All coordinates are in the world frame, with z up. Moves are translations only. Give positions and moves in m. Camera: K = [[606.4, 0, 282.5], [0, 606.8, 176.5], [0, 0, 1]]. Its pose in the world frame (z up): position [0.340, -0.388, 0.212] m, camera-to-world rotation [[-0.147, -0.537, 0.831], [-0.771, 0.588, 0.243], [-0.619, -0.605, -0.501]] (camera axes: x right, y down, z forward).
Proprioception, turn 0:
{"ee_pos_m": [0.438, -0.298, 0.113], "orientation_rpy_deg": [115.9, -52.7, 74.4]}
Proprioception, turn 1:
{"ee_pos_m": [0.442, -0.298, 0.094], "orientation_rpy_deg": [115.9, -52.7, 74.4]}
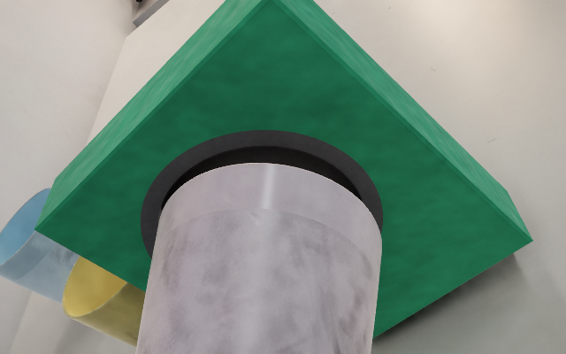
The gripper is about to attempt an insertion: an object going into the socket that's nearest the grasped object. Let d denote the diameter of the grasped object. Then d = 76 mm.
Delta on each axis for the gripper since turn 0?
[0.004, 0.000, -0.019]

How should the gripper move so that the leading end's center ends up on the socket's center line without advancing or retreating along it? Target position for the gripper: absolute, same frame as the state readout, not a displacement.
[0.443, -0.289, 0.085]
